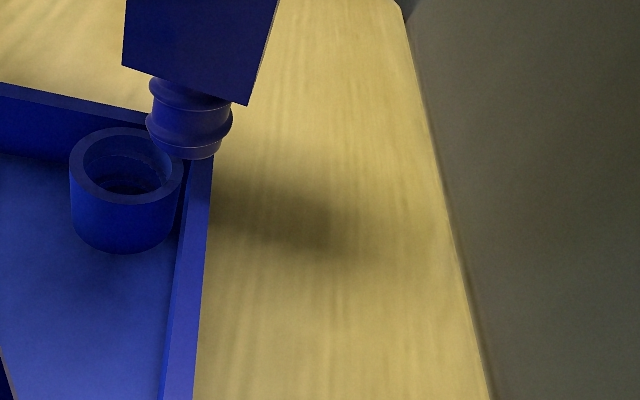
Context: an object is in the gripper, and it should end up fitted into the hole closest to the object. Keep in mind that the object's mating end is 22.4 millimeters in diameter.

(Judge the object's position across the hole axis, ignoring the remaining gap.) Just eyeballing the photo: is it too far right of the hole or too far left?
It's too far right.

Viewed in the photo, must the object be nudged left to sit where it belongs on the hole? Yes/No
Yes

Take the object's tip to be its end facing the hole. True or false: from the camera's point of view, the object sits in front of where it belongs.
False

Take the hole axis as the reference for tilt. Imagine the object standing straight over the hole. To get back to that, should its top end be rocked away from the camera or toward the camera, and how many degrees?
Toward the camera, 7 degrees.

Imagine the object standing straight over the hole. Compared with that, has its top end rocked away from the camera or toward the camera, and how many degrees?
Away from the camera, 7 degrees.
